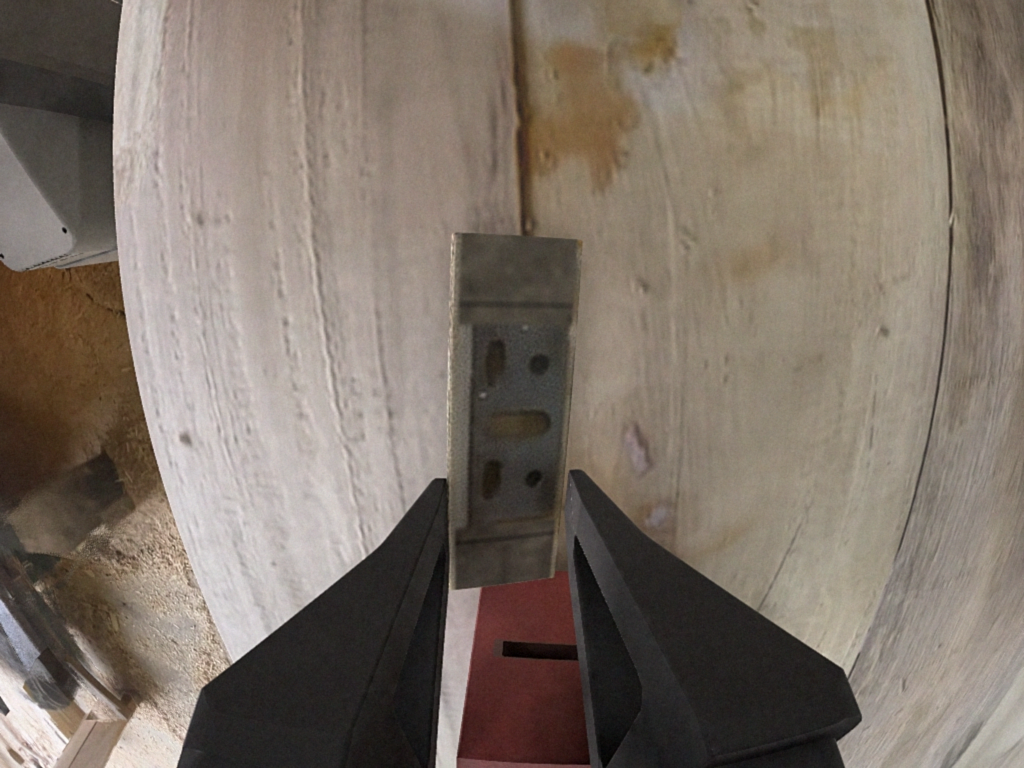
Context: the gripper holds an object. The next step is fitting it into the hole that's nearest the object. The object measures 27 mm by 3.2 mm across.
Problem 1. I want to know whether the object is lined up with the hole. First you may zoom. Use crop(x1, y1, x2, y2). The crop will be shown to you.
crop(280, 228, 820, 768)
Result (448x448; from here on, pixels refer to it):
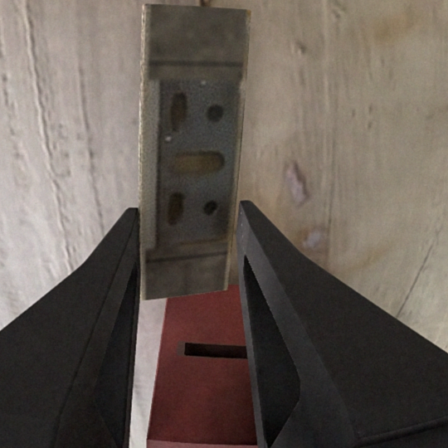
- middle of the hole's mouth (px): (232, 351)
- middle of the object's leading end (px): (184, 293)
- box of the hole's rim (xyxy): [184, 342, 281, 359]
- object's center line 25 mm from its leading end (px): (187, 220)
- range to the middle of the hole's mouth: 13.6 cm
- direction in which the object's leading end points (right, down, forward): [-0.05, 0.97, 0.26]

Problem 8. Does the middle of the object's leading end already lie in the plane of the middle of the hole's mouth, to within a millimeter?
no
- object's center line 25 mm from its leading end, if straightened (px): (190, 221)
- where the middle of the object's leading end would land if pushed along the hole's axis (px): (180, 330)

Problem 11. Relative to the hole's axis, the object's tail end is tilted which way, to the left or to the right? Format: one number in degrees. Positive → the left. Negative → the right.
1.6

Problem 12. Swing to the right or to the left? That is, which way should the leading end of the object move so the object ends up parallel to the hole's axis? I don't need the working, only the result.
left

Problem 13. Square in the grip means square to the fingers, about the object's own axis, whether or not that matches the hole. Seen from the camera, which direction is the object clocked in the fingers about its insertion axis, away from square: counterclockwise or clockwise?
counterclockwise

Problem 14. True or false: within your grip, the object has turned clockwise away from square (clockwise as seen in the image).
False

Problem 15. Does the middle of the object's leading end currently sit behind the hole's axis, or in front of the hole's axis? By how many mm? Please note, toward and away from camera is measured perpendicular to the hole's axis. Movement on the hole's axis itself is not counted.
7.2 mm behind

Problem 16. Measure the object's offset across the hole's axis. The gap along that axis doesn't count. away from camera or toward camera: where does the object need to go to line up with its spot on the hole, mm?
toward camera, 7.2 mm

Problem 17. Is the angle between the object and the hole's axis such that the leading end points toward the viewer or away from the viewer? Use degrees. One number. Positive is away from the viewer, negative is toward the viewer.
-0.9

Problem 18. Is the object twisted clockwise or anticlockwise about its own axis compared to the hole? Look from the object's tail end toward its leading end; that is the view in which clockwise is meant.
anticlockwise

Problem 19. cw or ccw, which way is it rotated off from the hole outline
ccw
